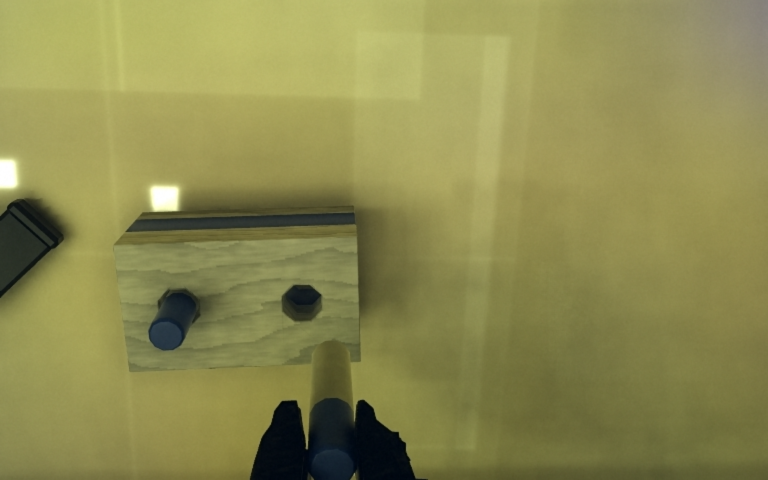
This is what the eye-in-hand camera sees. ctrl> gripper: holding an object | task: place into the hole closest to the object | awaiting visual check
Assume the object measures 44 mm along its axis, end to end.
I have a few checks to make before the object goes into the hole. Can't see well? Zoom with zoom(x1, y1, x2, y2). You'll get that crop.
zoom(230, 240, 420, 430)
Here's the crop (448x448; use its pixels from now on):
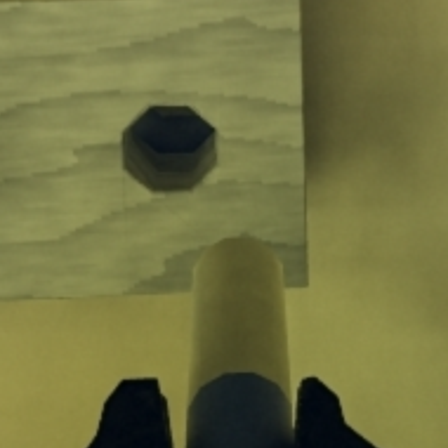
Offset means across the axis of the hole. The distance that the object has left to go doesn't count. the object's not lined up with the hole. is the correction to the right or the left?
to the left
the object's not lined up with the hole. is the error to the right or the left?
to the right
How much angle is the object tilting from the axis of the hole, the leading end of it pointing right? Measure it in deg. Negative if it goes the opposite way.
0
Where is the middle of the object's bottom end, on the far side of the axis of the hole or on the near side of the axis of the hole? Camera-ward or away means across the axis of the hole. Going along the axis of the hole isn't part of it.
Far side
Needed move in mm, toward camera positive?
2 mm
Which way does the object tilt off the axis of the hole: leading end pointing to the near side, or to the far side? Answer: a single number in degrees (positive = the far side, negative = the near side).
1
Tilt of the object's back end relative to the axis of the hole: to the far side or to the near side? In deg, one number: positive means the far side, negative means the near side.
-1
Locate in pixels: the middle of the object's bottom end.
(238, 276)
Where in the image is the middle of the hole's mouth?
(170, 149)
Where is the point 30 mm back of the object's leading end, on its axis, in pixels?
(240, 438)
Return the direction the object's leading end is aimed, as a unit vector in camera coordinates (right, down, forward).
[-0.07, -0.29, 0.95]
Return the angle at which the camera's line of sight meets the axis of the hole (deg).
23 degrees
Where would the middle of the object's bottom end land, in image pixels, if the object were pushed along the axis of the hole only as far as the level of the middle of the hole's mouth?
(238, 165)
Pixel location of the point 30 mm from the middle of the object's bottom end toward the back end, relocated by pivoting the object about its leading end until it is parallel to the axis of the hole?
(237, 442)
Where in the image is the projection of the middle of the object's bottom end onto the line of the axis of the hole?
(159, 259)
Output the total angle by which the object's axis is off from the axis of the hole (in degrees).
1 degree
